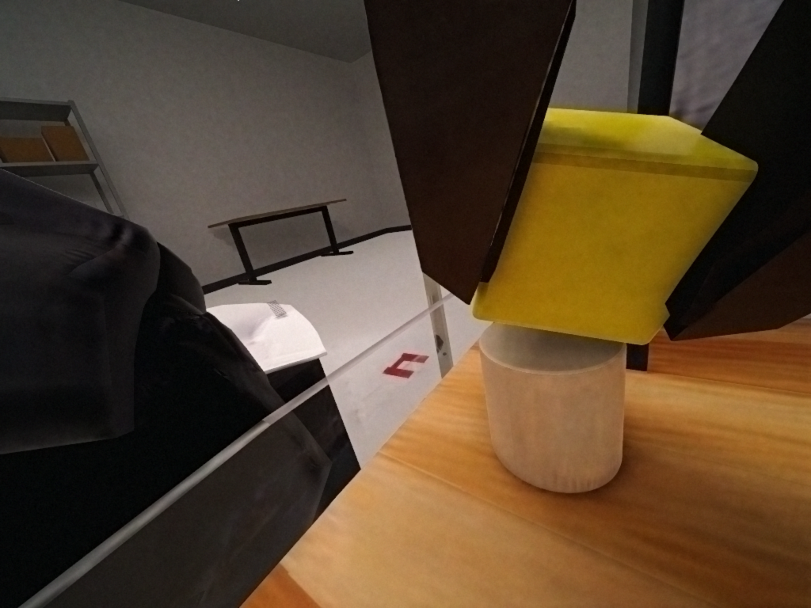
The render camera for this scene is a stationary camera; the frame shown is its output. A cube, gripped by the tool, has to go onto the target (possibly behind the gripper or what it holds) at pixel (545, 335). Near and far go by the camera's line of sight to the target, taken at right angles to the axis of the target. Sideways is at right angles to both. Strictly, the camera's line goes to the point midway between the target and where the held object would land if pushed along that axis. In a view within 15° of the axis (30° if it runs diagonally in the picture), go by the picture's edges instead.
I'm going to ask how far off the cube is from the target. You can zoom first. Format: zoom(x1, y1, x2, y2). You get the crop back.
zoom(290, 0, 710, 420)
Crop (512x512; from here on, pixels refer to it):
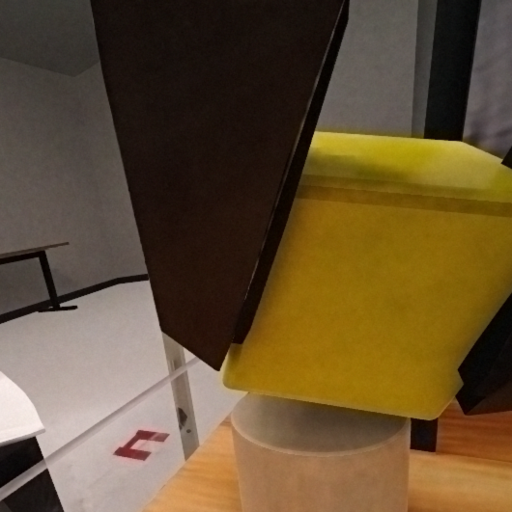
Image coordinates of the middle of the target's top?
(312, 408)
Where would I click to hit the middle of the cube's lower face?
(310, 345)
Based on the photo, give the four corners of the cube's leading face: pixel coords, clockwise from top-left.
(226, 292), (377, 311), (436, 426), (220, 392)
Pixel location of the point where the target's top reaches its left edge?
(230, 408)
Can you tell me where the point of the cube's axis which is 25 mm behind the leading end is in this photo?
(375, 188)
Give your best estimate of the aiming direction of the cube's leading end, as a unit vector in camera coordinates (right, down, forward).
[-0.03, 0.75, 0.66]
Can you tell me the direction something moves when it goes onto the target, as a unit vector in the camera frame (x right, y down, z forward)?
[0.20, 0.93, 0.32]
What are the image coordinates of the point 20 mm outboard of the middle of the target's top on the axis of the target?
(306, 297)
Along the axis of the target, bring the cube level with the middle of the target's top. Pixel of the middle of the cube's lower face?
(313, 406)
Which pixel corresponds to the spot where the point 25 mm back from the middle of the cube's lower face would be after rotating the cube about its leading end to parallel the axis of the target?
(301, 186)
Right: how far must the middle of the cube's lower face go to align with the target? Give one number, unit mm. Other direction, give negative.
-0.2
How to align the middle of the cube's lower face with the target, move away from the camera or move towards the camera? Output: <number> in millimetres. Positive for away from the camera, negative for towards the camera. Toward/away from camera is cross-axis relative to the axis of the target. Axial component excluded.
-0.5
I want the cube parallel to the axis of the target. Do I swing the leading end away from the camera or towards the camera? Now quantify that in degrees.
Towards, 16.6°
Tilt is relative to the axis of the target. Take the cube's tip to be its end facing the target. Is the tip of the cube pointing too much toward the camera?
No
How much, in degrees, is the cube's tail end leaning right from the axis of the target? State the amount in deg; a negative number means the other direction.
19.6
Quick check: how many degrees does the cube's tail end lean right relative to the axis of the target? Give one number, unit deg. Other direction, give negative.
19.6
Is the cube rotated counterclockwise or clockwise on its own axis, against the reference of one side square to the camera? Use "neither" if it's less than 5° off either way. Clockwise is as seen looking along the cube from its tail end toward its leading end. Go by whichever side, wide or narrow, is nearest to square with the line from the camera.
Counterclockwise
